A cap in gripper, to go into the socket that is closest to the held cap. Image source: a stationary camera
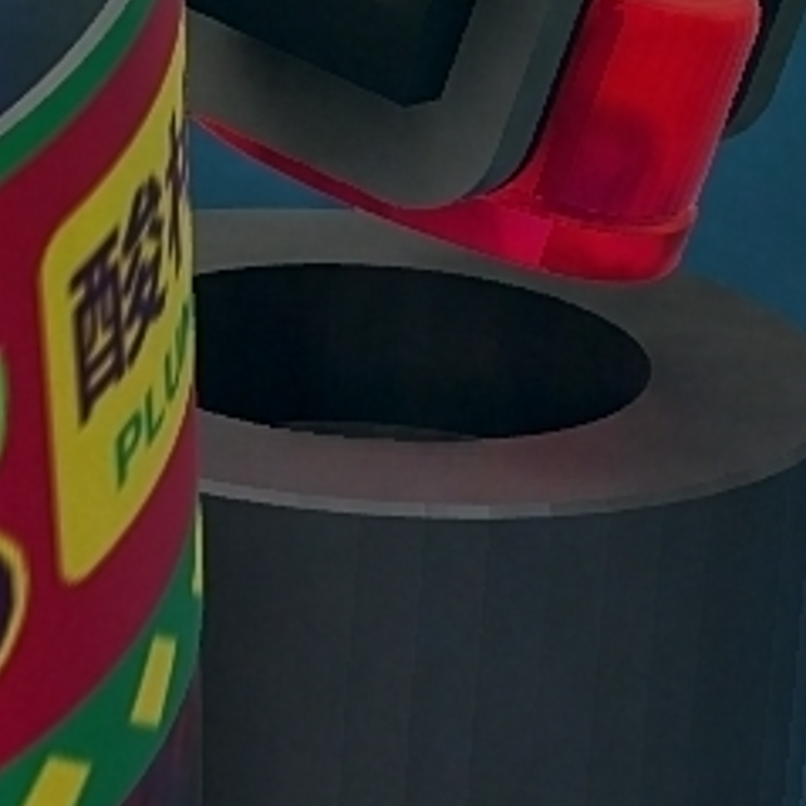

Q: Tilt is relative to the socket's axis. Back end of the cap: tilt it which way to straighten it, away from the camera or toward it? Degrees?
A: Toward the camera, 3°

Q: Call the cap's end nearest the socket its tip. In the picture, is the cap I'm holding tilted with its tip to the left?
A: Yes

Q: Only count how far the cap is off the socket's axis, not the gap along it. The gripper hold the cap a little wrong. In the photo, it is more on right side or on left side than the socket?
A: Right side
